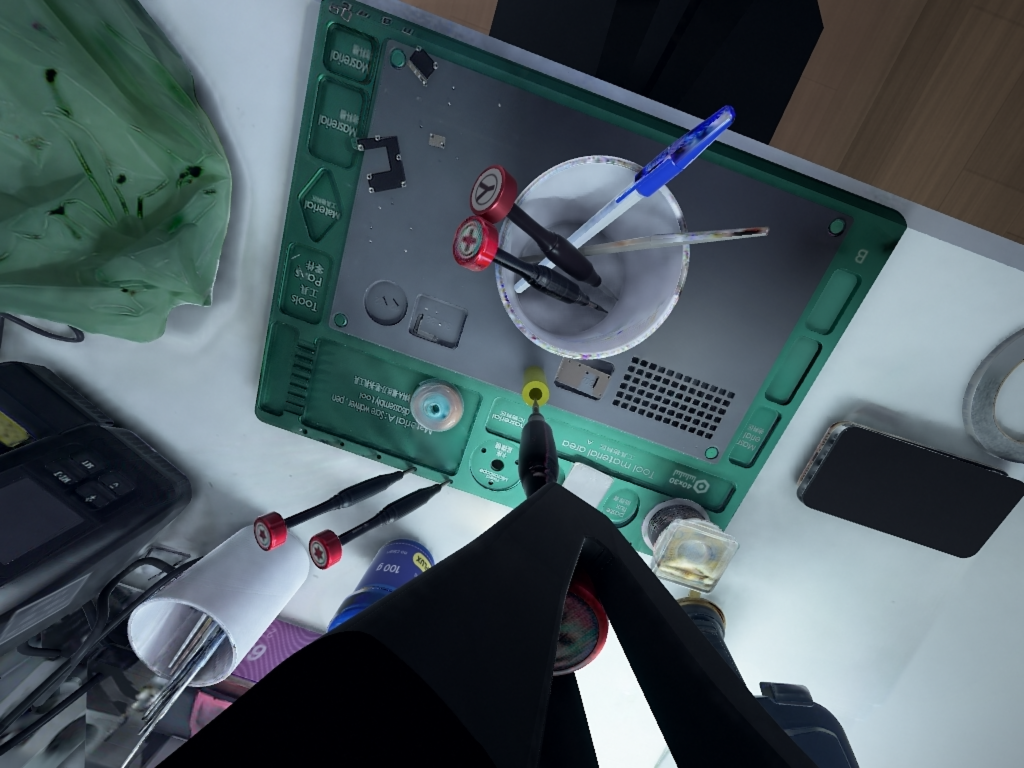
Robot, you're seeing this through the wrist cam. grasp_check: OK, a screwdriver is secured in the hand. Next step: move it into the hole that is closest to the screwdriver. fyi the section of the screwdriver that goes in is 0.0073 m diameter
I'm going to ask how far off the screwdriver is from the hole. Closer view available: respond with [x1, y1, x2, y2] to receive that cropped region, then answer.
[490, 340, 590, 440]
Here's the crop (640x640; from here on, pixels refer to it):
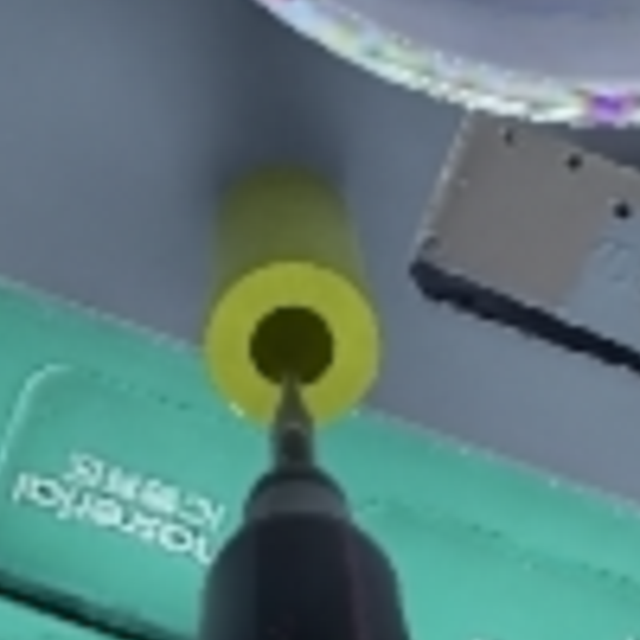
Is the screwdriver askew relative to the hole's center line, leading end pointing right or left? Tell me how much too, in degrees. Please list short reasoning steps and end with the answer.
Leading end at (290, 376)
50 mm back along its center line: (300, 591)
If it were straight, that would be at (306, 600)
The difference has a component of 5.6 px left
At about 16.3 px/mm, that's 5.6 / 16.3 = 0.3 mm
Its back end leans asin(0.3 / 50) = 0° that way
=> 0°
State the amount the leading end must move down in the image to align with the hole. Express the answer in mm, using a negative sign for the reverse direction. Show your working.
Leading end at (290, 376), hole at (292, 347)
Gap along the axis ≈ 15.7 mm
Pushed straight in, it lands at (287, 329)
Its miss has a component of 17.5 px up in the image
Scale that way ≈ 10.4 px/mm
Offset = 17.5 / 10.4 = 1.7 mm
=> +1.7
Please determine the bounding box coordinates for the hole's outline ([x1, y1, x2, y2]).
[249, 305, 335, 388]
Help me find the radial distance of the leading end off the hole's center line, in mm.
1.8 mm
